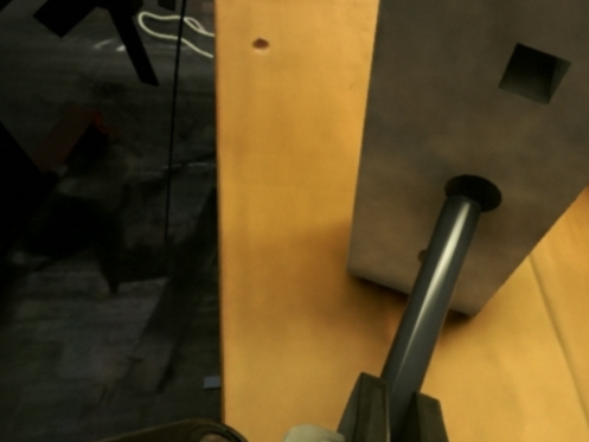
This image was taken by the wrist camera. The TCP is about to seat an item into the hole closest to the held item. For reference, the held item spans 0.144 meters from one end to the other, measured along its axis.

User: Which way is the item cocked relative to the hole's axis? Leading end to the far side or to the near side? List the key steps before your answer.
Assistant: If it were straight, the item would be seen about 52° from end-on
It's seen about 66° from end-on
Its back end leans 66 - 52 = 14° to the far side, so its leading end points to the near side
Answer: near side

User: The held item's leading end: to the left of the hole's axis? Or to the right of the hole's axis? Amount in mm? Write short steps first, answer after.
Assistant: Leading end at x=464, y=201, hole at x=472, y=194
Gap along the axis ≈ 2.9 mm
Pushed straight in, it lands at x=466, y=194
Its miss has a component of 5.7 px left
Scale that way ≈ 3.39 px/mm
Offset = 5.7 / 3.39 = 1.7 mm
Answer: left, 1.7 mm

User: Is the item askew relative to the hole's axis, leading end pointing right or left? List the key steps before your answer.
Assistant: Leading end at x=464, y=201
50 mm back along its center line: x=407, y=367
If it were straight, that would be at x=418, y=361
The difference has a component of 9.8 px left
At about 3.99 px/mm, that's 9.8 / 3.99 = 2.5 mm
Its back end leans asin(2.5 / 50) = 3° that way, so its leading end points right
Answer: right

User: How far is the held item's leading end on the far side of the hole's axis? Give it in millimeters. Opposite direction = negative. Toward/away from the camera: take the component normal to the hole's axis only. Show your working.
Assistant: Leading end at x=464, y=201, hole at x=472, y=194
Gap along the axis ≈ 2.9 mm
Pushed straight in, it lands at x=466, y=194
Its miss has a component of 1.2 px to the far side
Scale that way ≈ 2.13 px/mm
Offset = 1.2 / 2.13 = 0.6 mm
Answer: 0.6

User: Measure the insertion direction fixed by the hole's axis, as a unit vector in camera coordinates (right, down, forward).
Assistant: [0.28, -0.82, 0.51]

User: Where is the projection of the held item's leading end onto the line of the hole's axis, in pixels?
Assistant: x=470, y=202

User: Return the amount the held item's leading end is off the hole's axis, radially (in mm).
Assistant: 1.8 mm
